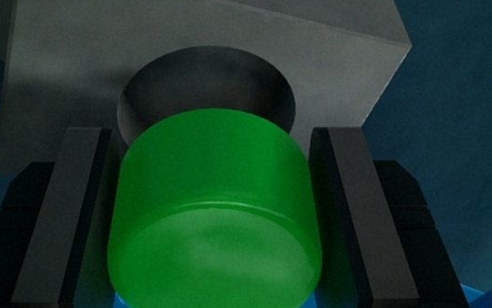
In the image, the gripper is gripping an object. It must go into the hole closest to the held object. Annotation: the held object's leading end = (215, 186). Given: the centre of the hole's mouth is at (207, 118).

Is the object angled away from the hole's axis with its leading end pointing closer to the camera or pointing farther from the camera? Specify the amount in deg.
Farther, 7°
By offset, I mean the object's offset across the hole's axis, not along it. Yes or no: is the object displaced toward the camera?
Yes
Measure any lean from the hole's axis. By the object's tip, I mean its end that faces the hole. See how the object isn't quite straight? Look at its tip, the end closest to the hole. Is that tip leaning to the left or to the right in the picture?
Right
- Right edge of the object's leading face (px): (310, 182)
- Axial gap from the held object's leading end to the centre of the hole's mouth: 17.9 mm
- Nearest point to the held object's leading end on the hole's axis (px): (212, 192)
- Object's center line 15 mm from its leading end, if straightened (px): (221, 262)
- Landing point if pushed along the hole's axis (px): (209, 111)
